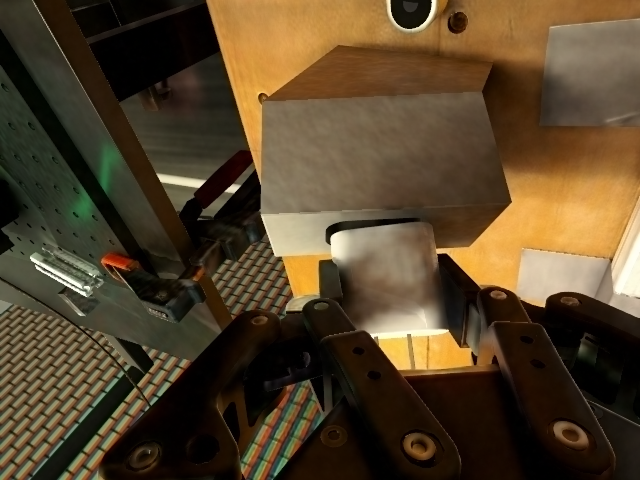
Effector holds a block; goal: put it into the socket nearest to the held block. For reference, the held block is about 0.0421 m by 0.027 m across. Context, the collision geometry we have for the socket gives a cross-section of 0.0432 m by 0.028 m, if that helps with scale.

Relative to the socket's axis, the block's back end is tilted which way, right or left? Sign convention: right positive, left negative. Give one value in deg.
0
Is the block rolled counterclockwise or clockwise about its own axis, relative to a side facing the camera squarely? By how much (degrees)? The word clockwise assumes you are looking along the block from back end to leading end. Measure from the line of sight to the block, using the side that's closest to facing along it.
0°
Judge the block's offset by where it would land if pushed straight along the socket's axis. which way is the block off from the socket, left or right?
right
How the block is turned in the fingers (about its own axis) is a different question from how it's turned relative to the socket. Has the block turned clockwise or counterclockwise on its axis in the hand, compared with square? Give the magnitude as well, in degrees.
counterclockwise, 11°
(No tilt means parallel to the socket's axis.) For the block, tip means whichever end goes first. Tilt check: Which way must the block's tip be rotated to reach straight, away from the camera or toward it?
The tip must be rotated 4° away from the camera.
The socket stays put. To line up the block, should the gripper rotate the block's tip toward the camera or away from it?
Rotate the tip 4° away from the camera.
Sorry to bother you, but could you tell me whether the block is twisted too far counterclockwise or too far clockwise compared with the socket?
Counterclockwise
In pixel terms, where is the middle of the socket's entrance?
[375, 233]
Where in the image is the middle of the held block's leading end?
[380, 236]
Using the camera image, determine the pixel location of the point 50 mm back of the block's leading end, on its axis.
[394, 358]
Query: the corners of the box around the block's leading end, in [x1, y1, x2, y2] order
[330, 221, 432, 248]
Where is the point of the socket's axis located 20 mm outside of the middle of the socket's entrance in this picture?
[380, 278]
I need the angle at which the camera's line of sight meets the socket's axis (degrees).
67°
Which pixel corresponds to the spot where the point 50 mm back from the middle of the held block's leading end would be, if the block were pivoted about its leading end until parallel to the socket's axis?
[395, 357]
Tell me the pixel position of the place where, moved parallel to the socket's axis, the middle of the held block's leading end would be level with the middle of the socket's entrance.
[380, 233]
